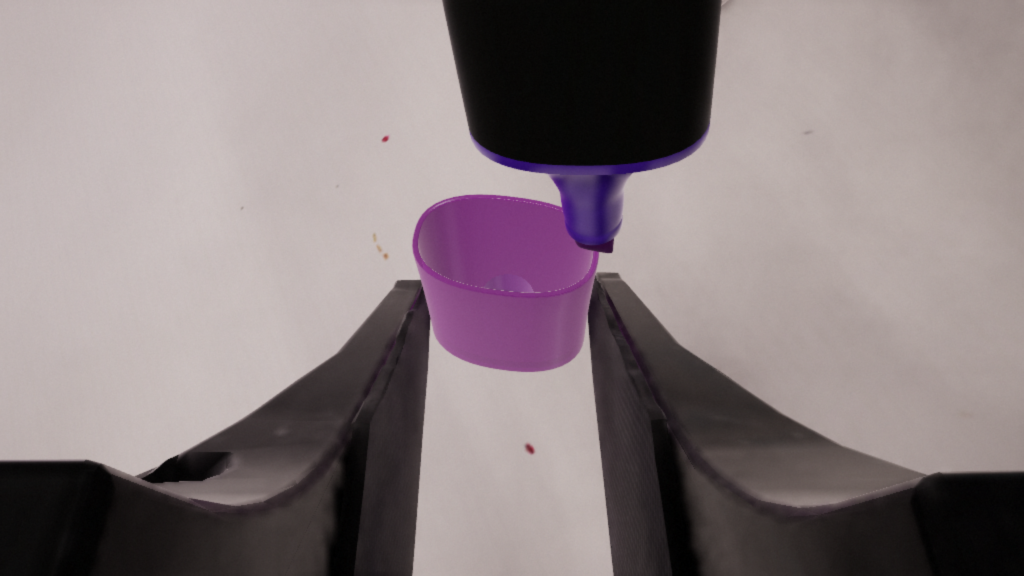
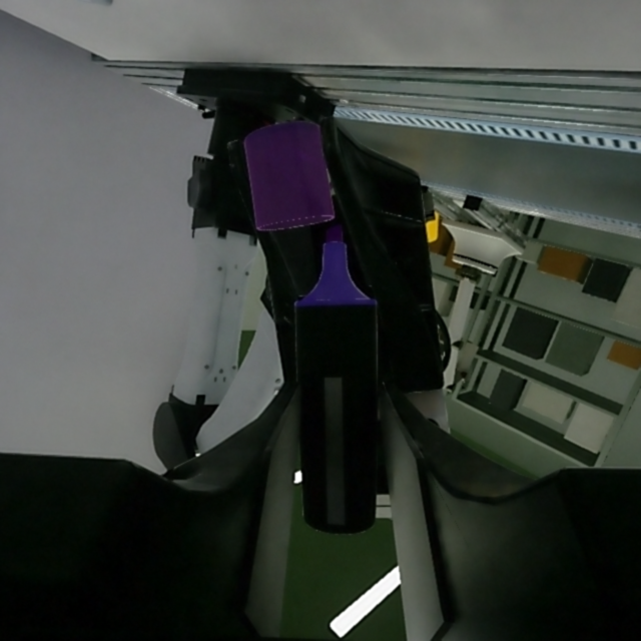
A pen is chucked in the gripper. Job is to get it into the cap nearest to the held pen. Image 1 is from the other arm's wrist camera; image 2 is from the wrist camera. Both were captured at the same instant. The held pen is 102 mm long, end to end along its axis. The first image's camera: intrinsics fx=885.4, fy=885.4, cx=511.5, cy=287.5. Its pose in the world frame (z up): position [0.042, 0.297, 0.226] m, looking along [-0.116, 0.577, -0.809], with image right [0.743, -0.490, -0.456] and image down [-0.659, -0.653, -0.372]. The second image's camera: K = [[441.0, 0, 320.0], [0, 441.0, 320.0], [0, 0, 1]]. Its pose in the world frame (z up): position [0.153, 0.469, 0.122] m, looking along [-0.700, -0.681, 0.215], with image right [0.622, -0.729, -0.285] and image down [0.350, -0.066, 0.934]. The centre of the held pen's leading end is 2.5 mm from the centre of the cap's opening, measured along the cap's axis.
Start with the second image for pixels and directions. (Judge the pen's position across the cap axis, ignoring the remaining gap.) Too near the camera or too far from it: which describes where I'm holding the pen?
Too near the camera.
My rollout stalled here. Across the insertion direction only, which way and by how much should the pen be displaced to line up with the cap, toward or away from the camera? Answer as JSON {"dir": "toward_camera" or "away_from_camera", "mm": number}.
{"dir": "away_from_camera", "mm": 1}
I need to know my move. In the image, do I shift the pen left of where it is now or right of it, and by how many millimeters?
Left of it, 13 mm
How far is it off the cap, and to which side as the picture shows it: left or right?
13 mm to the right
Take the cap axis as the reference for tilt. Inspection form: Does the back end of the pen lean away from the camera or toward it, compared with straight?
The back end leans 5° toward the camera.
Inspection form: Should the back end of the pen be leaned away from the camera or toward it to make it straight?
The back end should be leaned 5° away from the camera.
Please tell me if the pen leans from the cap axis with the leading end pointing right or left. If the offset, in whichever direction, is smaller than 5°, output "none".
right
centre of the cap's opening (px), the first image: (505, 243)
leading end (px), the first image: (596, 250)
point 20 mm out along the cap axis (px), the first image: (502, 164)
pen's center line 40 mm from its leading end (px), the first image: (583, 22)
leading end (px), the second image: (334, 224)
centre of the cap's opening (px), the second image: (295, 223)
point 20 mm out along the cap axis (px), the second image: (304, 281)
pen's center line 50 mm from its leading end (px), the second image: (337, 372)
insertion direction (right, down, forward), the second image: [-0.15, -0.99, -0.07]
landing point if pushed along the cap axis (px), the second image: (333, 217)
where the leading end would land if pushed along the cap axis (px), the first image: (595, 259)
